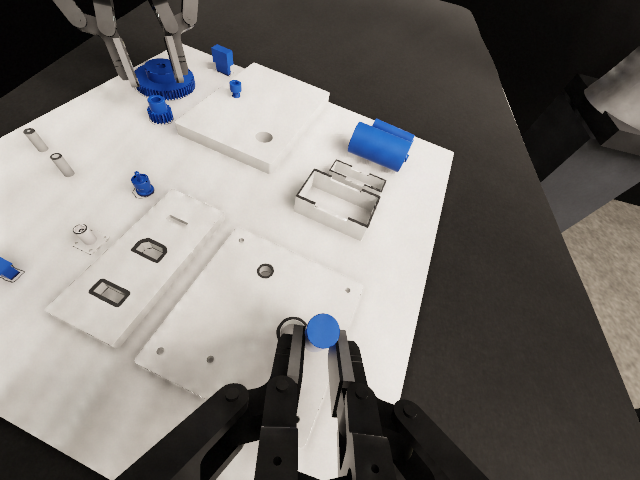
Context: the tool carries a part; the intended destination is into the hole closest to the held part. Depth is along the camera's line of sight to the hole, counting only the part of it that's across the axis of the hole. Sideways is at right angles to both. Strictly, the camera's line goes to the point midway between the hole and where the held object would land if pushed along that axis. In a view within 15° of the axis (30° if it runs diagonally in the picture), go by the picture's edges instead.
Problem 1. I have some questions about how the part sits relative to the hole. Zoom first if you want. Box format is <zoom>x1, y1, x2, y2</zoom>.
<zoom>260, 290, 360, 390</zoom>
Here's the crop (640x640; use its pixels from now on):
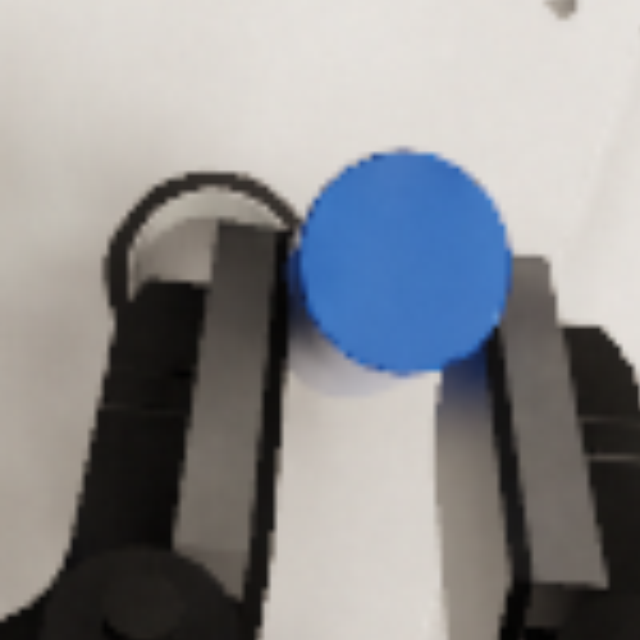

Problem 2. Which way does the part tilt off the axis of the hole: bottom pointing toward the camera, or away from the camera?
away

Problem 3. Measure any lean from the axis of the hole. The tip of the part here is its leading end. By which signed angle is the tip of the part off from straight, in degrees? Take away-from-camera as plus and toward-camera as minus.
+10°
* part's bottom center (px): [349, 312]
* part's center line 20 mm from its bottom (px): [368, 294]
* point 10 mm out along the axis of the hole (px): [221, 244]
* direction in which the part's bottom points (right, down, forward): [-0.10, 0.40, 0.91]
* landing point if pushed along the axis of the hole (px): [335, 336]
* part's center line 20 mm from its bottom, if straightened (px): [381, 254]
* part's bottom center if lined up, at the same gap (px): [221, 245]
